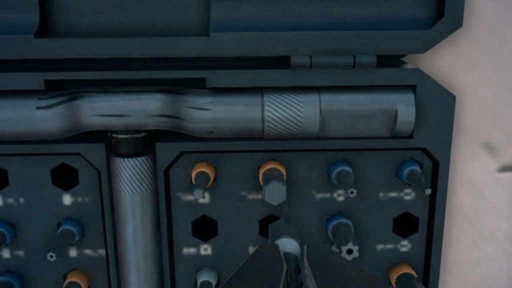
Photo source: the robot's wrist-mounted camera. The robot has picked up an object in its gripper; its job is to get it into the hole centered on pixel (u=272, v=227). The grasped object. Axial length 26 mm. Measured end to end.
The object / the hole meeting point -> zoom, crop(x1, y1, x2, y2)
crop(160, 88, 360, 288)
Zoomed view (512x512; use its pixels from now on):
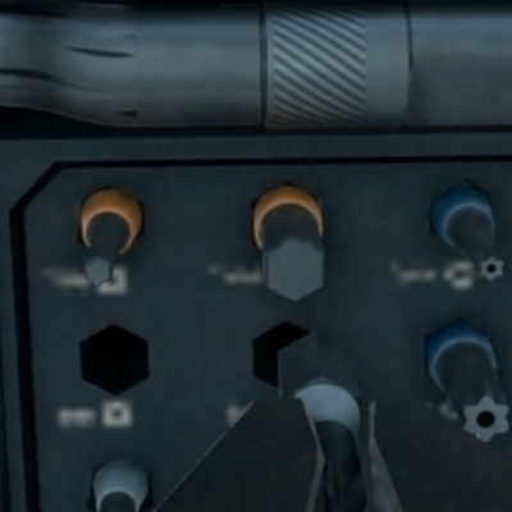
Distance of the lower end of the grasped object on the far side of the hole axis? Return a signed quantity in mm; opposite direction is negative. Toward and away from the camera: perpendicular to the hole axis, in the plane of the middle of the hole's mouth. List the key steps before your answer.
Leading end at (313, 366), hole at (287, 356)
Gap along the axis ≈ 19.2 mm
Pushed straight in, it lands at (300, 287)
Its miss has a component of 67.0 px to the near side
Scale that way ≈ 8.98 px/mm
Offset = 67.0 / 8.98 = 7.5 mm
Final answer: -7.5
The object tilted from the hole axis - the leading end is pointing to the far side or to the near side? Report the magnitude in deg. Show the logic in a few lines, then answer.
Leading end at (313, 366)
20 mm back along its center line: (332, 483)
If it were straight, that would be at (332, 481)
The difference has a component of 2.6 px to the far side
At about 12.09 px/mm, that's 2.6 / 12.09 = 0.2 mm
Its tail end leans asin(0.2 / 20) = 1° that way, so its leading end points to the near side
Final answer: near side, 1°
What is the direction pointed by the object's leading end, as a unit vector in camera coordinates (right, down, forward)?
[-0.02, -0.27, 0.96]
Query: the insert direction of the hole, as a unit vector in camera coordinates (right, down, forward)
[-0.02, -0.26, 0.96]
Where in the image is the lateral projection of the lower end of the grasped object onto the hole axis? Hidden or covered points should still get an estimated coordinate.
(298, 445)
